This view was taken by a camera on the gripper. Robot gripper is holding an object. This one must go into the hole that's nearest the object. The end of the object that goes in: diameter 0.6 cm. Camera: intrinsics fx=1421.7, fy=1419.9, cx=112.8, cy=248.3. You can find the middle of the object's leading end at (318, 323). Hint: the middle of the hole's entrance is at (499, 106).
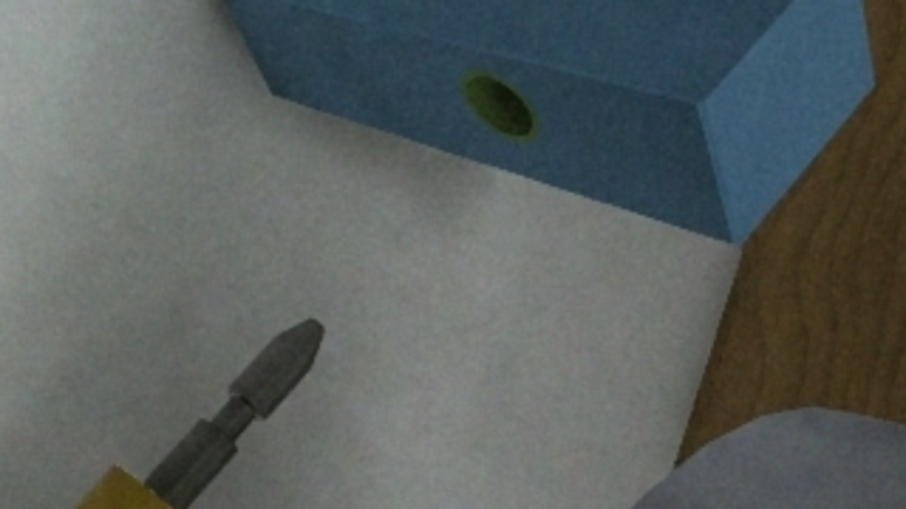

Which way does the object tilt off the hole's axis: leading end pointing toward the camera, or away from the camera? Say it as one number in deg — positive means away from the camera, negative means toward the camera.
-3
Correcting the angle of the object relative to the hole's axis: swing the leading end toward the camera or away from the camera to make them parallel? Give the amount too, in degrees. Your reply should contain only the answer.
Away, 3°
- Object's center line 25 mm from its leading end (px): (182, 475)
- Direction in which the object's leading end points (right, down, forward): [0.67, -0.71, 0.21]
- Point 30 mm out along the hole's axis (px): (348, 267)
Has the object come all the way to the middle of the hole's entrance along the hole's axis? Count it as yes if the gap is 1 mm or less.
No
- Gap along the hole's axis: 37.3 mm
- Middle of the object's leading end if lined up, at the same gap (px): (309, 308)
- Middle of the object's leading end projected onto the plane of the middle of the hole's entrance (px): (506, 122)
